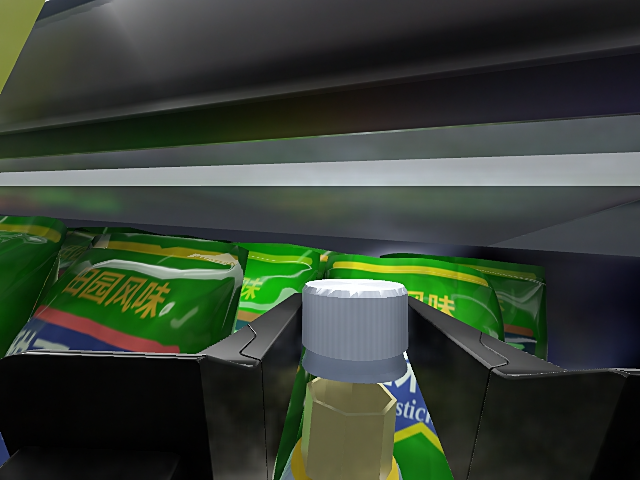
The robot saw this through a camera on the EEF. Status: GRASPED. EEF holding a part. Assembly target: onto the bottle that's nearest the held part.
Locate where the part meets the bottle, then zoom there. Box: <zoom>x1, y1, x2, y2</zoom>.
<zoom>270, 240, 510, 480</zoom>
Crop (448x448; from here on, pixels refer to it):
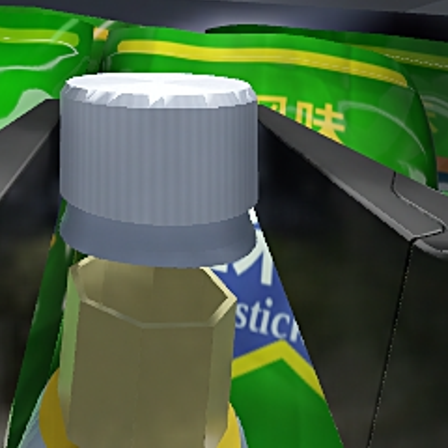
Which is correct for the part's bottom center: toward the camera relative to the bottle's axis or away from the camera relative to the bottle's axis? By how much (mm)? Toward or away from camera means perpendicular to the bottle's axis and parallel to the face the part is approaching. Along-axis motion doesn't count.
0.4 mm away
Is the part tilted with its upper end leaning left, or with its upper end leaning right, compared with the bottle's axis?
Left
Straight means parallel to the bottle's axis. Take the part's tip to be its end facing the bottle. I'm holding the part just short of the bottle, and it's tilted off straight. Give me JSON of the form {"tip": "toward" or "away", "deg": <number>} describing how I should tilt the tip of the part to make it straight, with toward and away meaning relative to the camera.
{"tip": "toward", "deg": 2.0}
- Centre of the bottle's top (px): (150, 282)
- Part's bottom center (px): (156, 221)
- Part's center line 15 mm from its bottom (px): (156, 141)
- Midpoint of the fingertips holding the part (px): (143, 125)
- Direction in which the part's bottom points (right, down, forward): [-0.01, 1.00, -0.04]
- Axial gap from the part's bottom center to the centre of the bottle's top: 11.0 mm
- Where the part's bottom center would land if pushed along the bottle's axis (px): (151, 281)
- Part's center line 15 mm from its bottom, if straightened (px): (163, 141)
